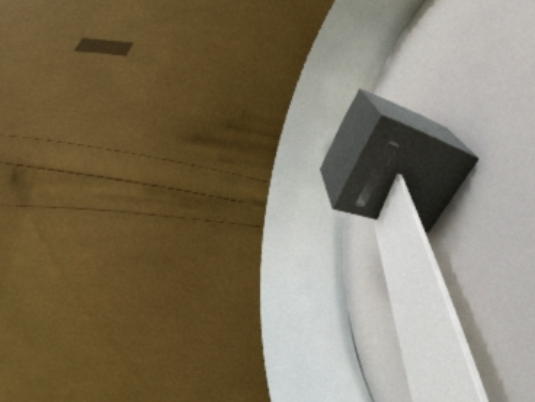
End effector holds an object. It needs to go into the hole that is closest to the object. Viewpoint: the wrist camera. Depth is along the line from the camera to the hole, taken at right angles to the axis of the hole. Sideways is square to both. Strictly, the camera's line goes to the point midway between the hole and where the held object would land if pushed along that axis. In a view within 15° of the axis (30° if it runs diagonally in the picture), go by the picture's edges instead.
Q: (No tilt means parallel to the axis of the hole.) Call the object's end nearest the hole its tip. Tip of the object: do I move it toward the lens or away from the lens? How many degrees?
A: Toward the lens, 9°
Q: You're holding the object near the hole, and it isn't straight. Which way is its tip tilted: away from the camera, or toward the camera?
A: away
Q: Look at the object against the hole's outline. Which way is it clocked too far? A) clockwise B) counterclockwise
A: B
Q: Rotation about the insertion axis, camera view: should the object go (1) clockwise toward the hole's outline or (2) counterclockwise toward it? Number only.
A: 1
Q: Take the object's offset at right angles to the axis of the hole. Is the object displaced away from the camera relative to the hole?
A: Yes
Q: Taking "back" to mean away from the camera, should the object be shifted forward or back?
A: forward
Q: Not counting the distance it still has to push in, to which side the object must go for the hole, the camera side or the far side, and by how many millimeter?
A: To the camera side, 20 mm.
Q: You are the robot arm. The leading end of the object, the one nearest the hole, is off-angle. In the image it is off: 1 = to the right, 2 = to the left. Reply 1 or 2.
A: 1
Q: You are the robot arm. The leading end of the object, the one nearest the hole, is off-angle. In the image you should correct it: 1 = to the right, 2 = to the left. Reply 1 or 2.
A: 2
